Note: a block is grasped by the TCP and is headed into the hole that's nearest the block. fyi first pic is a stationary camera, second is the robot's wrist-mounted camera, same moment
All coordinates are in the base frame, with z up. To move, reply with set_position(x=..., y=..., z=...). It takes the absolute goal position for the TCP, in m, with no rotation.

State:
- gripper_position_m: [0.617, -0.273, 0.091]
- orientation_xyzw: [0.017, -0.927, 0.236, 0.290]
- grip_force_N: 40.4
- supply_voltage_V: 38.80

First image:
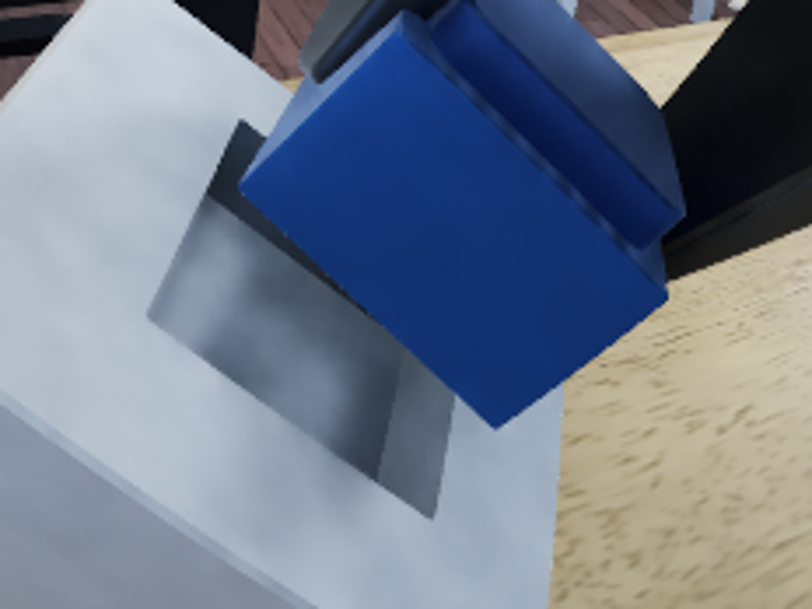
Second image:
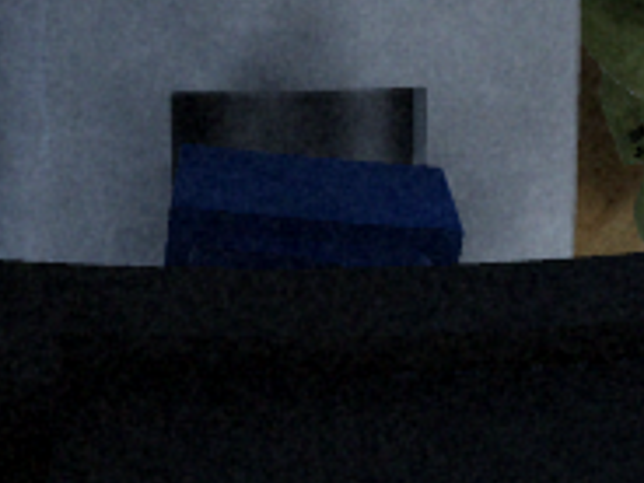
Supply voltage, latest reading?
38.80 V
